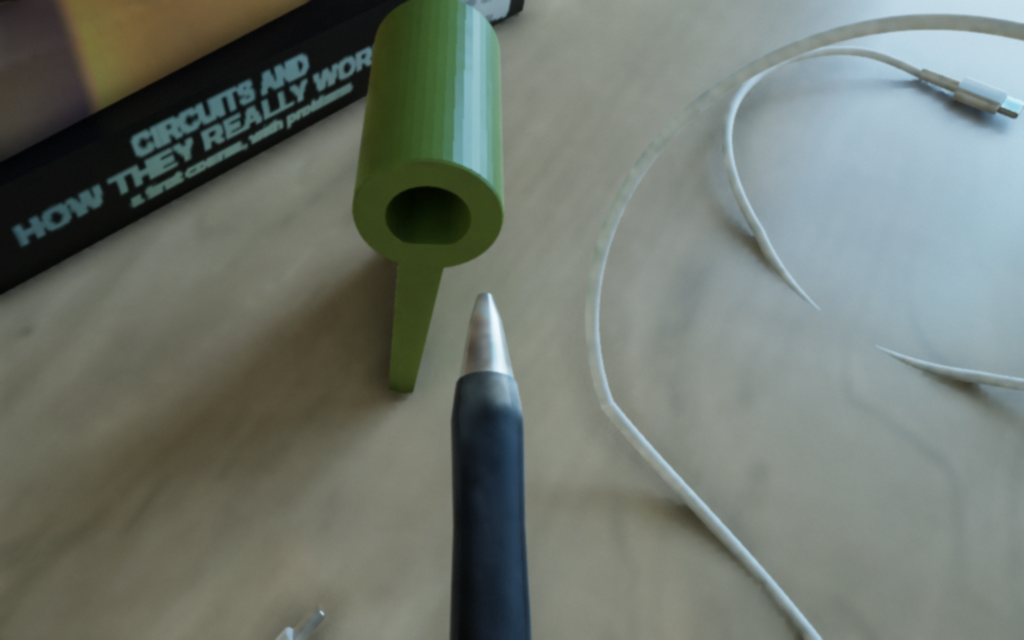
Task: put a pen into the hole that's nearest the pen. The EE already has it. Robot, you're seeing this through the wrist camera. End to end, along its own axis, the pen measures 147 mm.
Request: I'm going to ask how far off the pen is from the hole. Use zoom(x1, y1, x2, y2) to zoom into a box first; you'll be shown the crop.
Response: zoom(260, 100, 770, 610)
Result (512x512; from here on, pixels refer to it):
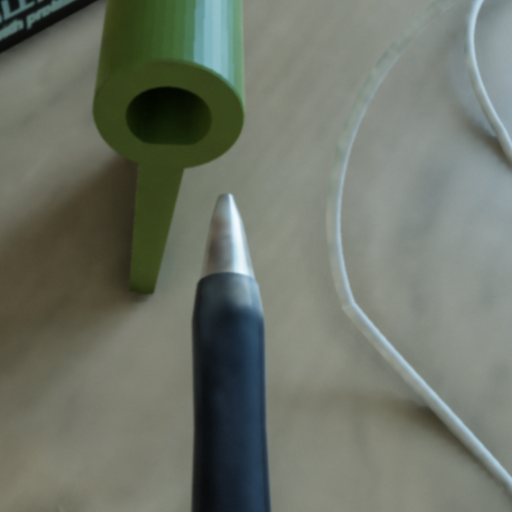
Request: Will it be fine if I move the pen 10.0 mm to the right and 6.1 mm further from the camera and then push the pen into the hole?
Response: Not yet. That move goes the wrong way. Swing the pen's rear end 6.7 degrees nearer to the camera, pivoting on its leading end. Shift the pen 10.0 mm to the left and 6.1 mm further from the camera. Then slide it straight in.
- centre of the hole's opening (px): [169, 119]
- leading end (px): [226, 198]
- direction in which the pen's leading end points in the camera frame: [-0.01, -0.85, 0.53]
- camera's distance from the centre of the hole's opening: 15.9 cm
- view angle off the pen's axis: 56.4 degrees
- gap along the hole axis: 23.7 mm
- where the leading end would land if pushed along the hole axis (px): [225, 96]
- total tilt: 6.7 degrees
